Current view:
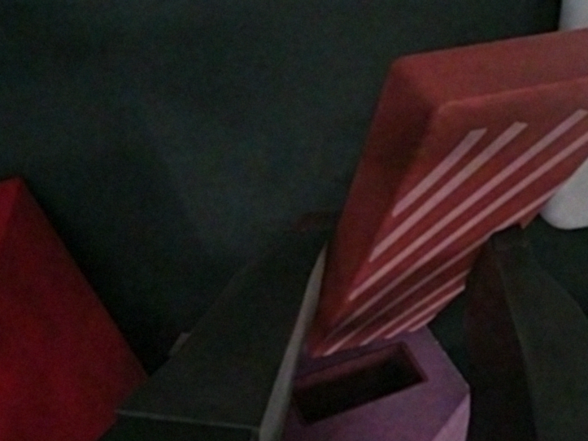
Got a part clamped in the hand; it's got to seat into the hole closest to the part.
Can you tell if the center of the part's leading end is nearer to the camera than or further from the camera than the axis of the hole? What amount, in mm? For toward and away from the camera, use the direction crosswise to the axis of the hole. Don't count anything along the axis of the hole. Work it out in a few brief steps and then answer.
Leading end at (359, 324), hole at (355, 381)
Gap along the axis ≈ 14.7 mm
Pushed straight in, it lands at (361, 369)
Its miss has a component of 11.6 px further from the camera
Scale that way ≈ 3.57 px/mm
Offset = 11.6 / 3.57 = 3.2 mm
=> 3.2 mm further
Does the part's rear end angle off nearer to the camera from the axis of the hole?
yes
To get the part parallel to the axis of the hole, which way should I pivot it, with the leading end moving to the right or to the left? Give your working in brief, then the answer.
Leading end at (359, 324)
50 mm back along its center line: (437, 209)
If it were straight, that would be at (351, 94)
The difference has a component of 75.3 px to the right
At about 7.18 px/mm, that's 75.3 / 7.18 = 10.5 mm
Its rear end leans asin(10.5 / 50) = 12° that way, so its leading end points to the left
=> right
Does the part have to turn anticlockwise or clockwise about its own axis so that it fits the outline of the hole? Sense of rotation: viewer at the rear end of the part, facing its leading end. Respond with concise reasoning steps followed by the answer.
Across its leading end, its midline runs from (353, 305) to (366, 344)
Matched to the hole, that would run from (352, 305) to (367, 344)
So it's rolled about 2° clockwise
=> anticlockwise
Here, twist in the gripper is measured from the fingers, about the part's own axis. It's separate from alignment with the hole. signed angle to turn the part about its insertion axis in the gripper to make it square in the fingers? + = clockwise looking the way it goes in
+26°
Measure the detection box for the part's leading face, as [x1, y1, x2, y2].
[297, 291, 420, 360]
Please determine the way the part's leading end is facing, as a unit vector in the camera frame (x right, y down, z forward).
[-0.17, 0.32, 0.93]
